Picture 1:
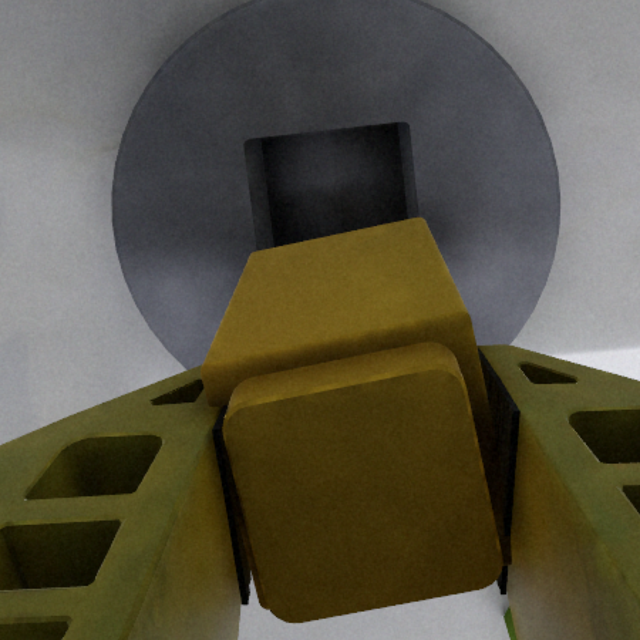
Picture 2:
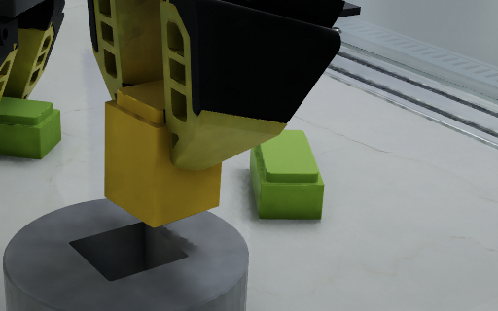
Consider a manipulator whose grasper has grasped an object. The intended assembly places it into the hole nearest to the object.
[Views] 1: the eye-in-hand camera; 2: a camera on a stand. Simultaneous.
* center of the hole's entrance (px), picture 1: [335, 212]
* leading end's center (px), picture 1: [355, 318]
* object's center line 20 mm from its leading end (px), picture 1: [357, 380]
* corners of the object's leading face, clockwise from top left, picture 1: [248, 252], [424, 215], [460, 383], [288, 418]
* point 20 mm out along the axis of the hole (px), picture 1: [335, 242]
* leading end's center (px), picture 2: [161, 201]
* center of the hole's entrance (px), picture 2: [128, 249]
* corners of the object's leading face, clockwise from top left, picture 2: [103, 196], [169, 176], [220, 205], [153, 228]
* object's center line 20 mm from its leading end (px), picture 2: [163, 152]
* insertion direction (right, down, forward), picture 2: [-0.05, 0.92, 0.39]
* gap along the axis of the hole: 15.4 mm
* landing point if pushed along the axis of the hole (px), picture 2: [161, 236]
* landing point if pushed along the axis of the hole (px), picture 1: [352, 286]
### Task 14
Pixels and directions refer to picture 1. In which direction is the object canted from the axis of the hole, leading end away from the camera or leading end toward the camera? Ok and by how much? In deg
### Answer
1 deg toward
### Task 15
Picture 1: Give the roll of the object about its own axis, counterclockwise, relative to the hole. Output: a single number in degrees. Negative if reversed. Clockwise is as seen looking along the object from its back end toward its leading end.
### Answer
6
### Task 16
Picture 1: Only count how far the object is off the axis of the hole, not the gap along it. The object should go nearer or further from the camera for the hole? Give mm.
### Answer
Nearer, 15.5 mm.
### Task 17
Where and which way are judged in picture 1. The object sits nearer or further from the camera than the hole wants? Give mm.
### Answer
Further, 15.5 mm.
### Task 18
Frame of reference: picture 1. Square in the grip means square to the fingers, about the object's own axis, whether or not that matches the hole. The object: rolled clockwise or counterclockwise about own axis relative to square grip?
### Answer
counterclockwise
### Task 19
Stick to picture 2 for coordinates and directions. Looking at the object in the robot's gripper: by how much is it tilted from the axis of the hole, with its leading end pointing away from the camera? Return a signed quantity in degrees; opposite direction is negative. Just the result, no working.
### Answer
0
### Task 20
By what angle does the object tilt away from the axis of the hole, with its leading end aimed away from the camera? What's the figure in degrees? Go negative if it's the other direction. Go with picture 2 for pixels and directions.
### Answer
0
